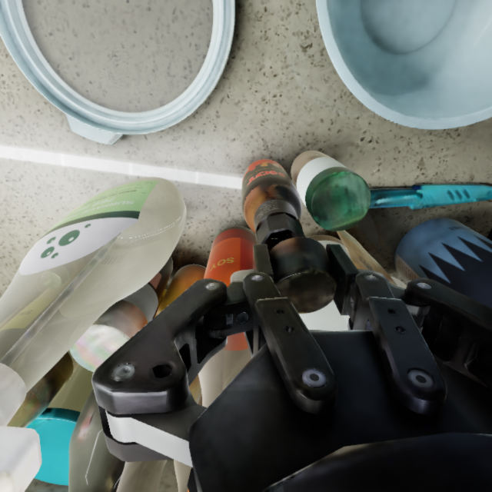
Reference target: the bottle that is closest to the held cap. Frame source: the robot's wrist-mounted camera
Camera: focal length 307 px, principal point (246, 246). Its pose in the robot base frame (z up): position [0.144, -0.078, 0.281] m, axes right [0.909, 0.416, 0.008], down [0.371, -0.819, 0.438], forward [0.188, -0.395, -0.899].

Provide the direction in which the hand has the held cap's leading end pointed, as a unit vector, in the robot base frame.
[-0.12, 0.24, -0.96]
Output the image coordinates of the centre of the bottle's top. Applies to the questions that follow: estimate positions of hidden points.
(283, 249)
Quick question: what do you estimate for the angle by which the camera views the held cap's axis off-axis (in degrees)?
45 deg
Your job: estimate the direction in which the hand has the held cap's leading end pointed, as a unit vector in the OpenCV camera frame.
[-0.01, -0.66, 0.75]
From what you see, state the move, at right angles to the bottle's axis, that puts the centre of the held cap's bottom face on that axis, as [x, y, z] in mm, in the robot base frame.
[-7.8, 0.6, 0.0]
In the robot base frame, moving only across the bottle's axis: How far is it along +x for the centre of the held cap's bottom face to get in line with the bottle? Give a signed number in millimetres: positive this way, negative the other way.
-7.8
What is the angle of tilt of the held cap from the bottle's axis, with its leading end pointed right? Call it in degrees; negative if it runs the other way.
+4
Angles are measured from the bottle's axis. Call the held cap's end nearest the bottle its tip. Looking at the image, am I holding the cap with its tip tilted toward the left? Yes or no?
No
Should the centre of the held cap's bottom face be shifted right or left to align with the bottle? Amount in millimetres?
Left, 5.3 mm
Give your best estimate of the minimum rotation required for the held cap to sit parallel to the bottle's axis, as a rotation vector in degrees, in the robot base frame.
[-14, -7, 0]
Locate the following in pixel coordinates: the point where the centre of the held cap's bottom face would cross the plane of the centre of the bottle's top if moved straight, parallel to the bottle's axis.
(295, 255)
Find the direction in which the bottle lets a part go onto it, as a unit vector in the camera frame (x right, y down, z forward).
[-0.01, -0.44, 0.90]
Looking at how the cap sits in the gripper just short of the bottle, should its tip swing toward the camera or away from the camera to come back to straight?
Its tip should swing 15° away from the camera.
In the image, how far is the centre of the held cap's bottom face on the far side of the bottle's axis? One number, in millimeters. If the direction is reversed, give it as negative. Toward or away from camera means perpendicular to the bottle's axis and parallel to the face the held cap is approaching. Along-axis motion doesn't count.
+5.8
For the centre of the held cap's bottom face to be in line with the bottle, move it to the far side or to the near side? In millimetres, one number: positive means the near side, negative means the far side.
+5.8
